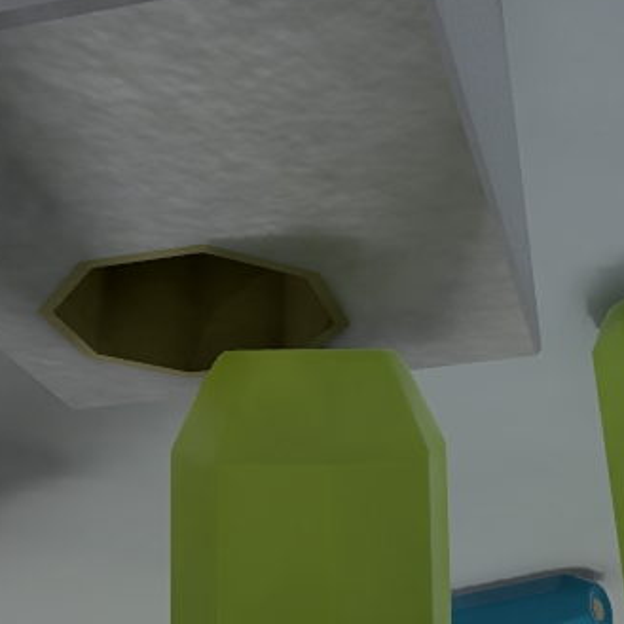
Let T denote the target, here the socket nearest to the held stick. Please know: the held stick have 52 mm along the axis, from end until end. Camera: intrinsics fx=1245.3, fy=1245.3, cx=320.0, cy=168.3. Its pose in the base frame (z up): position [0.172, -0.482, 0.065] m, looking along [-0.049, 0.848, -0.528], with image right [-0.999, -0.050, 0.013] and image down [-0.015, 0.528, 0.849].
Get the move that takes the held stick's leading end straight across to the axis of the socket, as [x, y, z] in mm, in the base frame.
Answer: [8.5, 3.9, 0.0]
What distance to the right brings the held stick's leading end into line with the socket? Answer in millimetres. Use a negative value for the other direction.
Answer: -8.5
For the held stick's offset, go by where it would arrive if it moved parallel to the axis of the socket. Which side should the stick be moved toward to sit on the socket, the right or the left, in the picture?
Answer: left
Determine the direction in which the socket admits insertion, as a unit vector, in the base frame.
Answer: [0.00, 0.00, -1.00]
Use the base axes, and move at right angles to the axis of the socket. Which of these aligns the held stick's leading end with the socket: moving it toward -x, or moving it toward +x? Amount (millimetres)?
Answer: 8.5 mm +x
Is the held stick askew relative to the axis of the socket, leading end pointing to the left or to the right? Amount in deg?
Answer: 1.4° left
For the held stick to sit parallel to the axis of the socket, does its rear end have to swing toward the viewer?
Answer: Yes
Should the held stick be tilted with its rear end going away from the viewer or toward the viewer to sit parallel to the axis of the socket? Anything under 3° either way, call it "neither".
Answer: Toward
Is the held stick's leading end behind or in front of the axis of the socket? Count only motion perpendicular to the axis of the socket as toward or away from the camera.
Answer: In front
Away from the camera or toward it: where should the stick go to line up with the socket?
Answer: Away from it
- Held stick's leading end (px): (309, 349)
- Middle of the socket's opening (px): (195, 318)
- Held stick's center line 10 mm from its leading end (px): (310, 490)
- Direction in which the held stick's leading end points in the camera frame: [-0.01, -0.99, 0.15]
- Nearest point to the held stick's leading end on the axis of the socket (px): (193, 369)
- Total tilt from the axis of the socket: 23.5°
